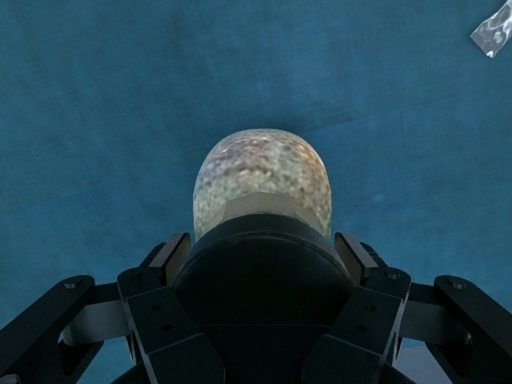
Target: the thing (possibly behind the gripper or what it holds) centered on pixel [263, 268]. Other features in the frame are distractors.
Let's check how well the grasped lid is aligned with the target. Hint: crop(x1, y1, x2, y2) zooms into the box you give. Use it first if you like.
crop(90, 104, 370, 384)
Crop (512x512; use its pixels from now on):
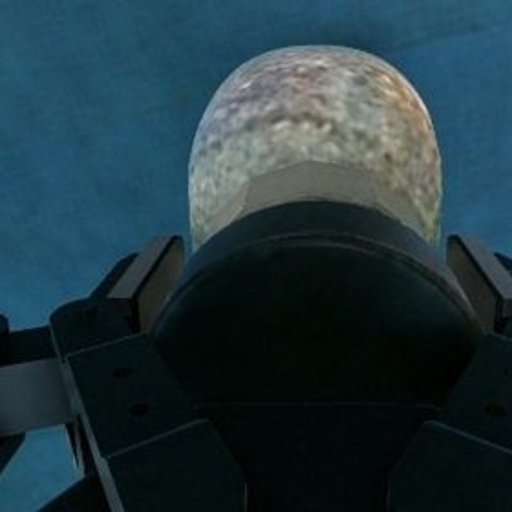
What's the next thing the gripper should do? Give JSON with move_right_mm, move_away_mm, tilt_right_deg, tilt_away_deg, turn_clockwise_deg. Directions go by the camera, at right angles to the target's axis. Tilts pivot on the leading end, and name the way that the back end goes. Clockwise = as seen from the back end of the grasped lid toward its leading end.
{"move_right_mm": 0.5, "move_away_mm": -0.3, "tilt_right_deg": 0, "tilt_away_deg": 8, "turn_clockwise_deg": 0}
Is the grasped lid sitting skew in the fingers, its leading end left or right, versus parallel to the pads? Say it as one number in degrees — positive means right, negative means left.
0
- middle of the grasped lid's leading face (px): (315, 343)
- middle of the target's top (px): (317, 301)
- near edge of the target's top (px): (314, 190)
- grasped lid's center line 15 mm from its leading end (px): (316, 387)
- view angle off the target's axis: 36°
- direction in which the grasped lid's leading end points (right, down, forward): [0.01, -0.24, 0.97]
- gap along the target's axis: 14.3 mm
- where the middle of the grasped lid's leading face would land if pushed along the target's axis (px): (315, 302)
